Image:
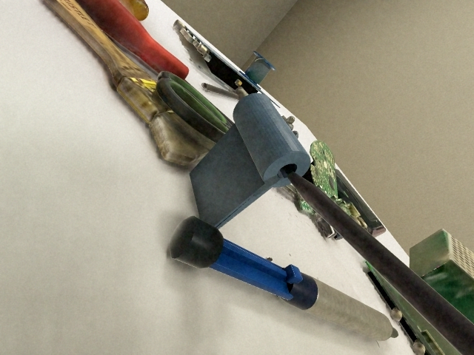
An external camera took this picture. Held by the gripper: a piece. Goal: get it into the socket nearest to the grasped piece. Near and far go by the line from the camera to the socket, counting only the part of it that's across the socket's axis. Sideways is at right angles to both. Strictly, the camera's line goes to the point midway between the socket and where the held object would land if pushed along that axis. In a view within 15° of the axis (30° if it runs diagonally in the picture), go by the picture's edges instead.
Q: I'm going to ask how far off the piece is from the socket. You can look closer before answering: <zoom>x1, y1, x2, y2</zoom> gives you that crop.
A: <zoom>250, 130, 350, 230</zoom>
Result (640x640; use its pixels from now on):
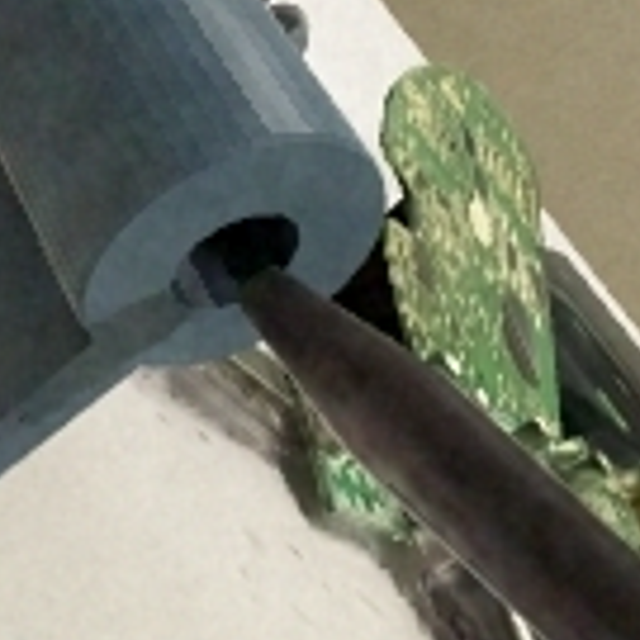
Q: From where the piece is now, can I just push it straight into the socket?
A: Not yet. Swing the piece's rear end 11 deg left and 7 deg away from the camera, pivoting on its leading end. Then guide it straight in.
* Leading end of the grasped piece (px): [260, 287]
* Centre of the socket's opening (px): [236, 263]
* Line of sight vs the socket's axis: 57 deg
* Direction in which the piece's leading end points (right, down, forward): [-0.39, -0.57, 0.72]
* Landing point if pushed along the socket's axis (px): [244, 259]
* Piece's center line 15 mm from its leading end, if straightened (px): [385, 496]
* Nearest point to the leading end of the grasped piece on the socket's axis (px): [252, 291]
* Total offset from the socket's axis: 0.5 mm
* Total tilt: 13 deg
